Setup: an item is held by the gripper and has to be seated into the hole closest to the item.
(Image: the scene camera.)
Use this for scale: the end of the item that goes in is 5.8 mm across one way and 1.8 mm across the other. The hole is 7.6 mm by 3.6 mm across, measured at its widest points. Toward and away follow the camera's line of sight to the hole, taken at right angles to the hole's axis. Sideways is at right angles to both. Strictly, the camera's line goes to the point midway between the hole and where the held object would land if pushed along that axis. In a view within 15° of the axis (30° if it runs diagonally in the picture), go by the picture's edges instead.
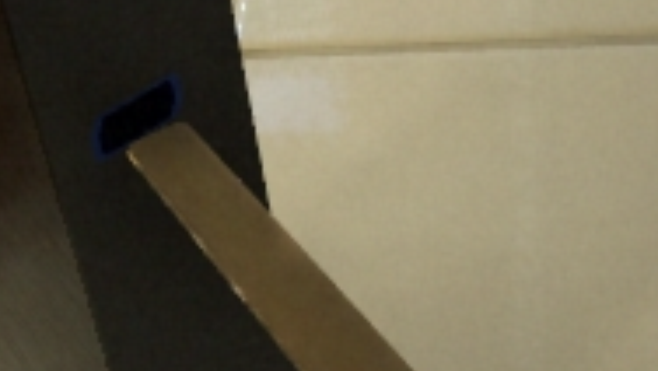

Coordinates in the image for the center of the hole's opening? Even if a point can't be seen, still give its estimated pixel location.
(137, 117)

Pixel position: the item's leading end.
(156, 138)

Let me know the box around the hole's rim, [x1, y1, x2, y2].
[99, 81, 174, 153]

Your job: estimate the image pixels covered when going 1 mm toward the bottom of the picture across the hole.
12.3

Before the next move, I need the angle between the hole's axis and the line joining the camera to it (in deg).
46

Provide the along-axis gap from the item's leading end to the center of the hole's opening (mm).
3

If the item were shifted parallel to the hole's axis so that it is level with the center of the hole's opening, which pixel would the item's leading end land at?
(133, 121)

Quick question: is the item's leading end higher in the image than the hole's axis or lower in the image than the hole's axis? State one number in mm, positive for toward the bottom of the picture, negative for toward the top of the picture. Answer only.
0

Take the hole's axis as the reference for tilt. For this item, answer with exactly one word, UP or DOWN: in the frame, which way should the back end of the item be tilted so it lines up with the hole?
UP

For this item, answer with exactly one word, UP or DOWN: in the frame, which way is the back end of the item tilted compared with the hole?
DOWN

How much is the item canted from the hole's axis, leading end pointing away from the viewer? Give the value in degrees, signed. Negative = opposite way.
+8

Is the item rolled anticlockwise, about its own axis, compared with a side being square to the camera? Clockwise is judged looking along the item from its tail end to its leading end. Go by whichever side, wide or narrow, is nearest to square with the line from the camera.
No
